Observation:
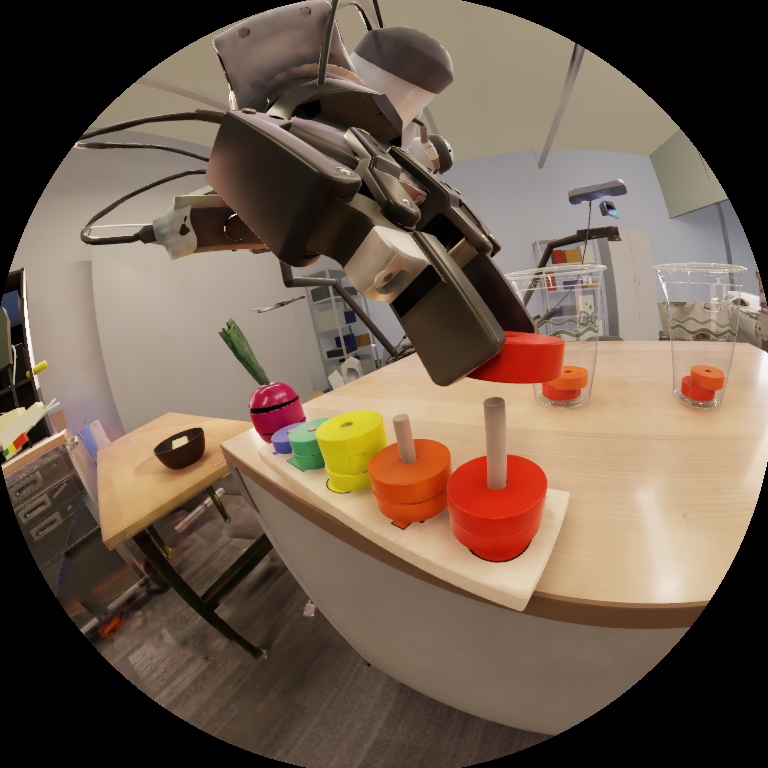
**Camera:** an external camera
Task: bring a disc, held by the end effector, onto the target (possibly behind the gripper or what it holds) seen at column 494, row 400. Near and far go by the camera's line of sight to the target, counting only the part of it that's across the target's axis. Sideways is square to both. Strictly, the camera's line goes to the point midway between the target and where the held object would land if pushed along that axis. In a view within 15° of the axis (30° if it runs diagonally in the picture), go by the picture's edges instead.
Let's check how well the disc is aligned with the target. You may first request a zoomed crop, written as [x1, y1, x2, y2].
[410, 280, 610, 480]
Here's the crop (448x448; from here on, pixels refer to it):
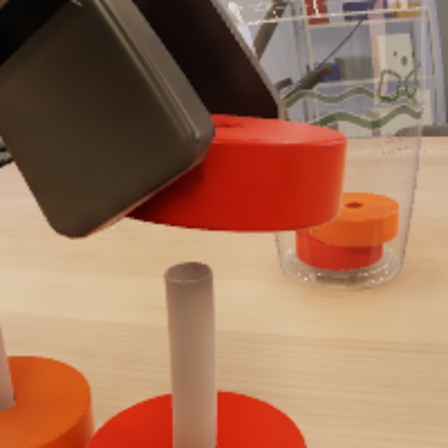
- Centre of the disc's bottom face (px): (210, 197)
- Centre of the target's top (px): (188, 270)
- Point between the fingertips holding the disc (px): (204, 178)
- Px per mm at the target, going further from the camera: 2.7
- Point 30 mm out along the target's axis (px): (160, 44)
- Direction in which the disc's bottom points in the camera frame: [0.04, 0.96, 0.27]
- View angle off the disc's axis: 78.3°

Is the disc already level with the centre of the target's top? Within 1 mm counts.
No
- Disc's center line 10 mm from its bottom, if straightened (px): (203, 126)
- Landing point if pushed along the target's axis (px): (215, 255)

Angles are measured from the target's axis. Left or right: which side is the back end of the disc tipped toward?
Right

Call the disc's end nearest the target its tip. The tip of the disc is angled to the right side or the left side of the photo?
It is angled to the left side.

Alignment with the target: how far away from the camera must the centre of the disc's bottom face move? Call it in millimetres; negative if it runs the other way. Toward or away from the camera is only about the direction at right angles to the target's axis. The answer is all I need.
-4.9

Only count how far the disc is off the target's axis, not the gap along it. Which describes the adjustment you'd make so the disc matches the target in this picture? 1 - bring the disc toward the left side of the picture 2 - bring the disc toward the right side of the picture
1
